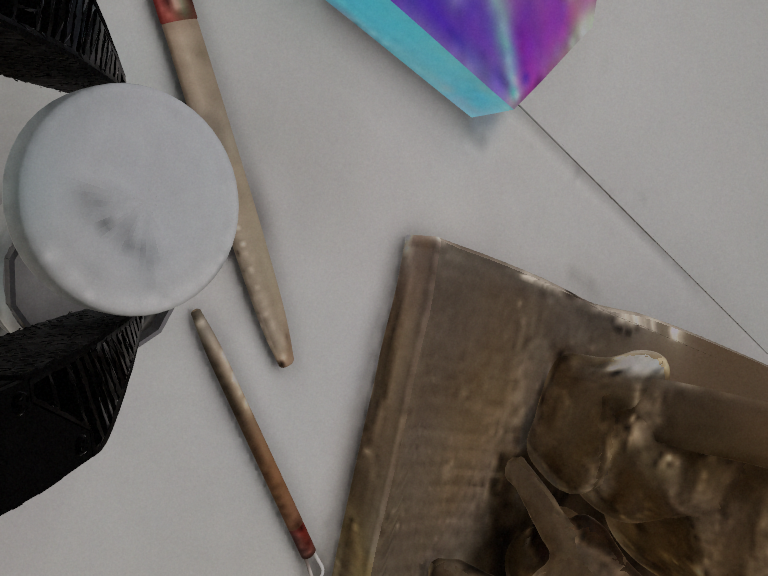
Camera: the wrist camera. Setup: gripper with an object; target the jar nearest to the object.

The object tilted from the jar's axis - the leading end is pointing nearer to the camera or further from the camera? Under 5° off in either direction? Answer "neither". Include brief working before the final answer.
If it were straight, the object would be seen about 19° from end-on
It's seen about 27° from end-on
Its back end leans 27 - 19 = 8° further from the camera, so its leading end points nearer to the camera
So: nearer

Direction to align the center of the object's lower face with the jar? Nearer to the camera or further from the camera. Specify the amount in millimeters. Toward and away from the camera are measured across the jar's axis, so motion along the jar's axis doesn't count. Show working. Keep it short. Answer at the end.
Leading end at [125, 202], jar at [102, 279]
Gap along the axis ≈ 34.7 mm
Pushed straight on, it lands at [86, 202]
Its miss has a component of 27.4 px nearer to the camera
Scale that way ≈ 3.38 px/mm
Offset = 27.4 / 3.38 = 8.1 mm
So: 8.1 mm further
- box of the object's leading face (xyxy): [1, 87, 219, 312]
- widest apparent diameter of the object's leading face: 230 px
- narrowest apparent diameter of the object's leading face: 214 px
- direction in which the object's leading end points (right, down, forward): [-0.75, -0.08, 0.65]
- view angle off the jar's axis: 18°
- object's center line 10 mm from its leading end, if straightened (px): [138, 202]
